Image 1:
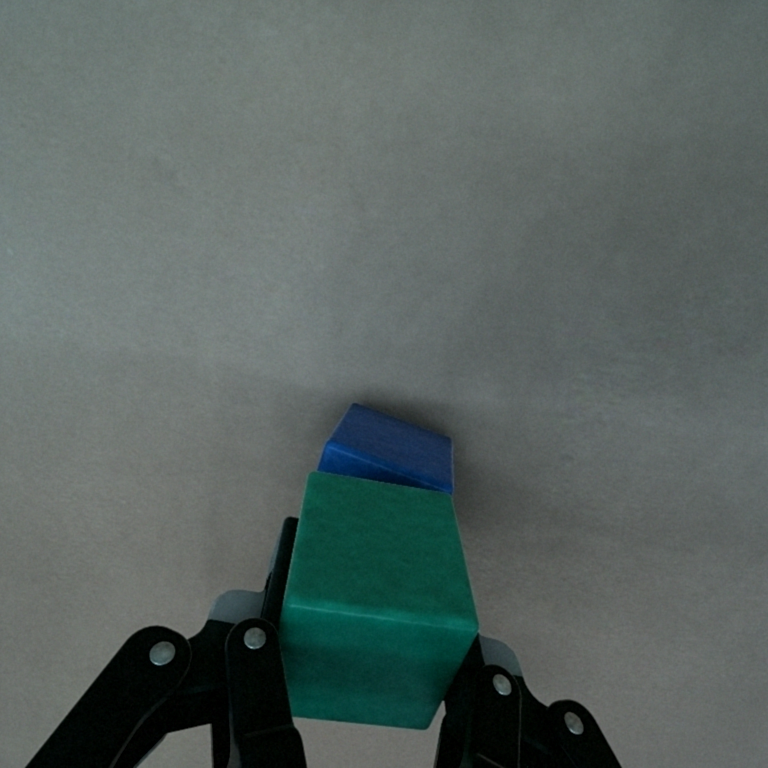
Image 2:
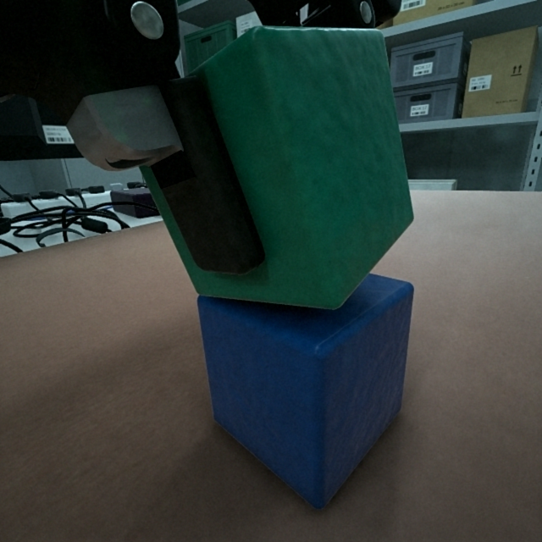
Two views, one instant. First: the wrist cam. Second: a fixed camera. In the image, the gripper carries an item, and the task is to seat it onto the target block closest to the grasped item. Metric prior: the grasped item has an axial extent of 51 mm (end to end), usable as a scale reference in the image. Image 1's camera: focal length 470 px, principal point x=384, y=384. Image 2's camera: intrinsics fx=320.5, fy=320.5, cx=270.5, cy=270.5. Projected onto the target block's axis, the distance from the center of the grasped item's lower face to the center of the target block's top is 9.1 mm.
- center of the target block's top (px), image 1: x=369, y=519
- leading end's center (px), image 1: x=366, y=532
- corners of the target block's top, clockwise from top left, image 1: x=326, y=441, x=454, y=489, x=410, y=592, x=291, y=547
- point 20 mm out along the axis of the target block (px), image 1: x=360, y=551
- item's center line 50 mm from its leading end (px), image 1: x=364, y=673
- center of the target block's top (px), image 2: x=305, y=287
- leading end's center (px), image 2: x=305, y=260
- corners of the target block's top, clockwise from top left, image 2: x=193, y=293, x=297, y=254, x=416, y=281, x=319, y=352
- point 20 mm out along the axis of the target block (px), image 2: x=304, y=224
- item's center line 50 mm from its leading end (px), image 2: x=249, y=78
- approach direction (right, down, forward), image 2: [0.05, 0.94, 0.34]
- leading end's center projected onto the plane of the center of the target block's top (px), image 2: x=305, y=288
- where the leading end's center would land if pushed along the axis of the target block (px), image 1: x=370, y=518
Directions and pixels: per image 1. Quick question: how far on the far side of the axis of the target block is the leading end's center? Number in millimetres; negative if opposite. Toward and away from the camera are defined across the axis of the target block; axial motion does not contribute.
-1
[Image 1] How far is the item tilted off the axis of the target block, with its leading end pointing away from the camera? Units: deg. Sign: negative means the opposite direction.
-11
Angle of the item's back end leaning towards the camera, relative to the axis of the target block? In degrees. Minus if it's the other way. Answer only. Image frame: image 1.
-11
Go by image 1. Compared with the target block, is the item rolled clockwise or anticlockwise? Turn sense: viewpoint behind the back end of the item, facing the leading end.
anticlockwise
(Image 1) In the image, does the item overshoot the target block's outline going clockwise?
No.
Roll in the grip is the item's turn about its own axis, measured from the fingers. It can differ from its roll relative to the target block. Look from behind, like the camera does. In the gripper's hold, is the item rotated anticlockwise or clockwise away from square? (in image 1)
It's rotated anticlockwise by 6 degrees.
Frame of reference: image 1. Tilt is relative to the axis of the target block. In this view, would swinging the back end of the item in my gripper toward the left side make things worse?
No
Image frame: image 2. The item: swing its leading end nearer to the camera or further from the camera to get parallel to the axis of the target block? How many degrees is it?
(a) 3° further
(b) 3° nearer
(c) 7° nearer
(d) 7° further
b
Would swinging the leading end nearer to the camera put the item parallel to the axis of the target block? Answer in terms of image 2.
yes
